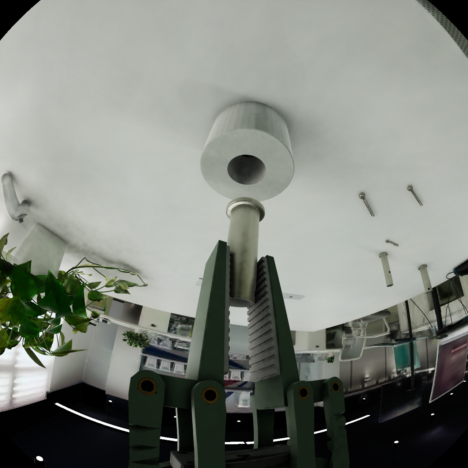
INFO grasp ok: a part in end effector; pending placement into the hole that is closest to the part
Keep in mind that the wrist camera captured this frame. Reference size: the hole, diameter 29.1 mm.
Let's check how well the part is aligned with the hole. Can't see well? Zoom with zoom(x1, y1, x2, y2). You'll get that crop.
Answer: zoom(110, 80, 370, 340)
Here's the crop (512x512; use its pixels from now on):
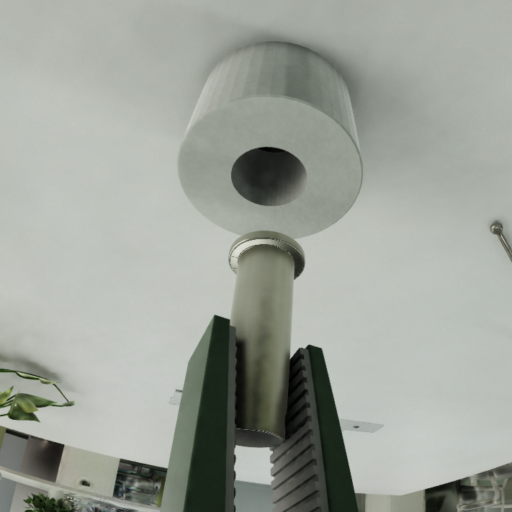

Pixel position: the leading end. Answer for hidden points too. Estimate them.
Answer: x=267, y=256

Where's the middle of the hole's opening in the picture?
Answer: x=269, y=178

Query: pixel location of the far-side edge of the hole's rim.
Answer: x=266, y=205

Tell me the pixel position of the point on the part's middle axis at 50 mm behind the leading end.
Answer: x=254, y=389

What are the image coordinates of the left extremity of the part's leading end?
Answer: x=229, y=252

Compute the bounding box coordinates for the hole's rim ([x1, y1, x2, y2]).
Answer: [231, 146, 307, 206]

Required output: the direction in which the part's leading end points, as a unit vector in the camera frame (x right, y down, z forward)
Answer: [0.10, -0.82, 0.56]

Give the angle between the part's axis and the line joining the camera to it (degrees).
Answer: 49 deg

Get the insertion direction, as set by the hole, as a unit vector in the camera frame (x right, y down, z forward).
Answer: [0.11, -0.82, 0.56]

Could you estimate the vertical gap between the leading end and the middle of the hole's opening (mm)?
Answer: 30 mm

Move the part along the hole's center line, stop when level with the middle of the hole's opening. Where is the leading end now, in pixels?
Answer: x=272, y=200

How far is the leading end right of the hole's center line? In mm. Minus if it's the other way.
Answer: +2

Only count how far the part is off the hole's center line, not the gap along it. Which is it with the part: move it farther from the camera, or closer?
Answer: Move it closer to the camera, 11 mm.

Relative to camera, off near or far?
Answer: Far
